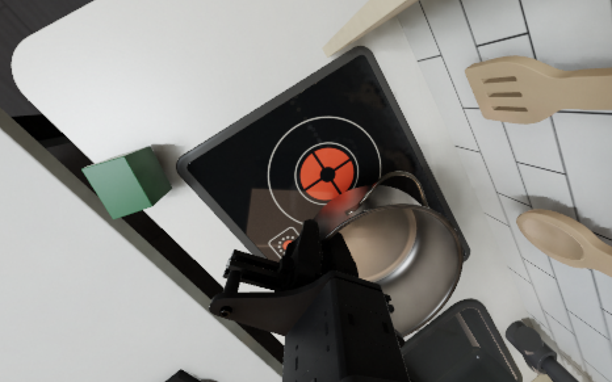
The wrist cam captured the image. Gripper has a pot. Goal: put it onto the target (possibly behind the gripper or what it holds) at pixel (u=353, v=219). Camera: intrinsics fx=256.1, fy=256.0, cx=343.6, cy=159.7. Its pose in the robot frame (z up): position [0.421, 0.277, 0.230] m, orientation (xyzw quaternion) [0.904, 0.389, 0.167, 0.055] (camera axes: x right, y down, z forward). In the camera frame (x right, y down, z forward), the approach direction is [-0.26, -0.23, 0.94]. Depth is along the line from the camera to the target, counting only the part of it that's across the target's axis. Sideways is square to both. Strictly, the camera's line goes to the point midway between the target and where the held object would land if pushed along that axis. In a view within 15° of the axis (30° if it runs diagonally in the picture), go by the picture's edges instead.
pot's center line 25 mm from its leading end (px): (374, 257)
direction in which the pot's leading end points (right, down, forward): [-0.23, -0.31, 0.92]
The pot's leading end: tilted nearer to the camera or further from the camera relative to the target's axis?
nearer
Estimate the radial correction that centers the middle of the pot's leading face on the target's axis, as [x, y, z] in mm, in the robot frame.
[-1.6, 2.1, 0.0]
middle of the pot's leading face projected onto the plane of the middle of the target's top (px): (353, 221)
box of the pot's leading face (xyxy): [309, 188, 414, 283]
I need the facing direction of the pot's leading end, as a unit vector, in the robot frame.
[-0.04, 0.07, -1.00]
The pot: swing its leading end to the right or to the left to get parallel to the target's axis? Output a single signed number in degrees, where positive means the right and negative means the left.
-4
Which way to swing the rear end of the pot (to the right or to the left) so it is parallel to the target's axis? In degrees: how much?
4 degrees right
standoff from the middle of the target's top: 34 mm
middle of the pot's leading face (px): (364, 239)
